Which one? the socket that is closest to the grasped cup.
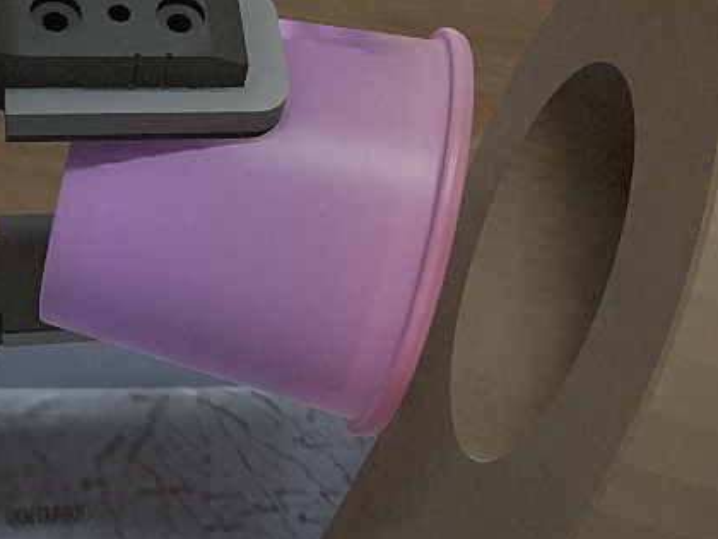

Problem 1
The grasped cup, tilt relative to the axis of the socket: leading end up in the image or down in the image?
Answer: Up

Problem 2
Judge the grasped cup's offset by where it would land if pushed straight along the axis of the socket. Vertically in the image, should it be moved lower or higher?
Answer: Higher

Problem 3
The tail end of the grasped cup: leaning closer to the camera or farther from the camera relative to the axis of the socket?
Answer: Farther

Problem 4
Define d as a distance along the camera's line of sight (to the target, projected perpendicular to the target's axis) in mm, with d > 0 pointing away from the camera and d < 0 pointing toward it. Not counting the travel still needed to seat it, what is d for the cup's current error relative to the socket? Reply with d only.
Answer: 4.0

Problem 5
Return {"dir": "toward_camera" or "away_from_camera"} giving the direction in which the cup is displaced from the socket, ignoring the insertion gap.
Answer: {"dir": "away_from_camera"}

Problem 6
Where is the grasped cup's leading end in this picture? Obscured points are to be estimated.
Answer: (412, 233)

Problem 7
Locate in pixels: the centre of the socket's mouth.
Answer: (533, 258)

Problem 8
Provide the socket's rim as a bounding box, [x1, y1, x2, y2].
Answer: [450, 62, 635, 461]

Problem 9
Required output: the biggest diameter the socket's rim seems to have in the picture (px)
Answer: 420 px

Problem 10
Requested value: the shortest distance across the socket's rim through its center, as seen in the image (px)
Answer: 135 px

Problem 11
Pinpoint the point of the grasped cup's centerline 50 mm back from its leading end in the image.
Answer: (104, 164)

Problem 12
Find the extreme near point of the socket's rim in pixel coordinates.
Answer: (608, 281)

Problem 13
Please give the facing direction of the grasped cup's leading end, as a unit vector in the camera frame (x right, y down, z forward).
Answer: [0.95, 0.22, 0.23]

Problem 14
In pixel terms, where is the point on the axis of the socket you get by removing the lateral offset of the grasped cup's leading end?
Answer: (422, 221)

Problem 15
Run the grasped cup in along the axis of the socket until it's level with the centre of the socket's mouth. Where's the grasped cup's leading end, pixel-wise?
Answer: (521, 269)
